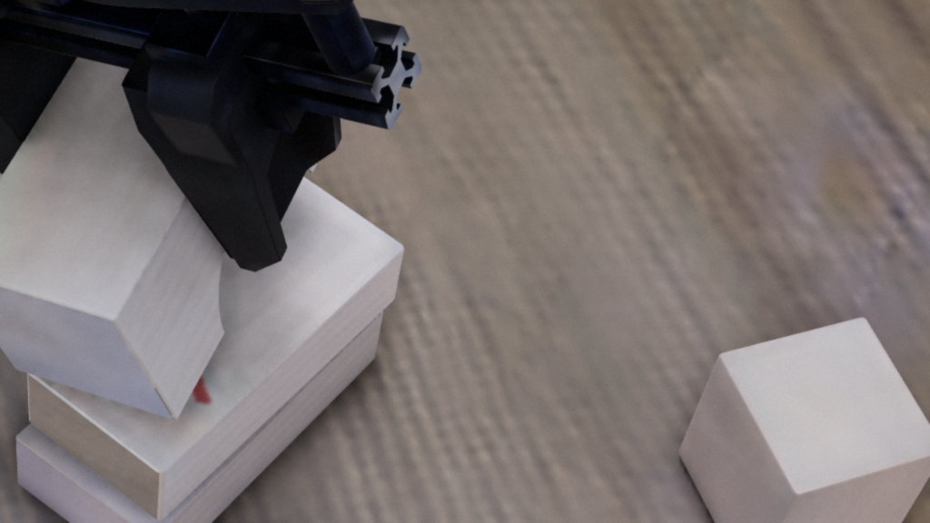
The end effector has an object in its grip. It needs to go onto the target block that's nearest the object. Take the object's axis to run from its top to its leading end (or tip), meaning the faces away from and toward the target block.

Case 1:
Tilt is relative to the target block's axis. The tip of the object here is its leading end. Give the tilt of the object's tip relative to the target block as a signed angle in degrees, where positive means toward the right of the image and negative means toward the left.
+19°
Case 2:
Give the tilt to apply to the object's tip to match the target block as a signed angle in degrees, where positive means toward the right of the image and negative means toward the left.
-19°
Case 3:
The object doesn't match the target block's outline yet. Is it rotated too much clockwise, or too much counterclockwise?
It's rotated too much counterclockwise.
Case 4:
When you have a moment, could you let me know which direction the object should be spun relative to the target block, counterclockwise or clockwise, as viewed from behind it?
Clockwise
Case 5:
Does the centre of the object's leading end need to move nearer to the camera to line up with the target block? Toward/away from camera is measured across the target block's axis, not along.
yes
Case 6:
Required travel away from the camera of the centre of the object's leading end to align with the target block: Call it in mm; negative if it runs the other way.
-4.5
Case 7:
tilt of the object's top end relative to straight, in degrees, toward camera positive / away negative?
+5°
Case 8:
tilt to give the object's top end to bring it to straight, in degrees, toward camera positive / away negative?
-5°
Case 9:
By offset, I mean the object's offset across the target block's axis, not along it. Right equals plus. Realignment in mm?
6.4 mm
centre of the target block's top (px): (223,304)
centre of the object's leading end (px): (188,233)
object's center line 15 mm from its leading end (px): (158,178)
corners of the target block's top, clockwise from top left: (21,367), (276,153), (409,245), (162,475)
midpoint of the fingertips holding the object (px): (183,173)
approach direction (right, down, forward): [-0.14, 0.61, 0.78]
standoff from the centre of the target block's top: 12.0 mm
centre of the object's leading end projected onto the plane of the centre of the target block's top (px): (185,279)
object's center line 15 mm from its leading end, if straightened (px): (192,171)
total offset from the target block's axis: 7.8 mm
